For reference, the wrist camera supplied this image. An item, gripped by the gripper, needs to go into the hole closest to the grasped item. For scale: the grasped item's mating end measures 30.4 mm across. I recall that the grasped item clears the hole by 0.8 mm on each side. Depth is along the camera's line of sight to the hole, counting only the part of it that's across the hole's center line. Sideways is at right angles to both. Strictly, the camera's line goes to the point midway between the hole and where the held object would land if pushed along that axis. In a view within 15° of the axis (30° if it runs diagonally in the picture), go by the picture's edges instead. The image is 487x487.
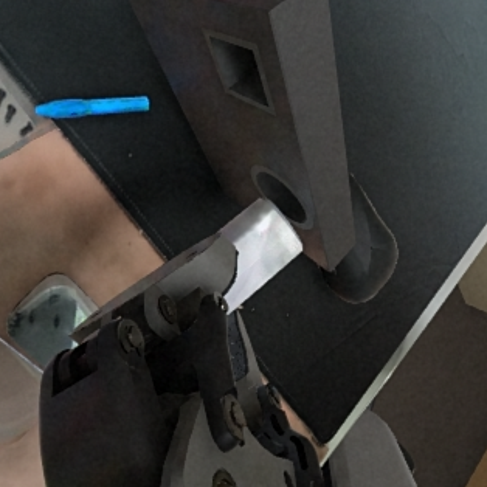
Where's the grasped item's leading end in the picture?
(283, 220)
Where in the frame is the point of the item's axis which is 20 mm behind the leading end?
(250, 248)
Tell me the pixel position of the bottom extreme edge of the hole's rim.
(305, 222)
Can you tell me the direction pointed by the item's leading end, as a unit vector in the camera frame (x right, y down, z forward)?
[0.78, -0.60, 0.18]
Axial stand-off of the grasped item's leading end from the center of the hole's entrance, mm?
6.5 mm
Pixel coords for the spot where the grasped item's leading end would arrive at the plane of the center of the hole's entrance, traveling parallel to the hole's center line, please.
(293, 210)
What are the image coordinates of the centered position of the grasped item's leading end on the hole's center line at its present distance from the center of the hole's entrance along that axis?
(271, 206)
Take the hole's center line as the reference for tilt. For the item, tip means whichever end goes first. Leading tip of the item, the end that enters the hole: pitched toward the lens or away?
Toward the lens
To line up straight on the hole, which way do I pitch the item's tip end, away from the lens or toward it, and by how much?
Away from the lens, 8°
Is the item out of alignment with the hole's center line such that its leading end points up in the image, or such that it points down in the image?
Down
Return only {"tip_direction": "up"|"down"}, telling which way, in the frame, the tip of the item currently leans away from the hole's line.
{"tip_direction": "down"}
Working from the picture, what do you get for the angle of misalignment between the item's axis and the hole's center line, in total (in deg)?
10°
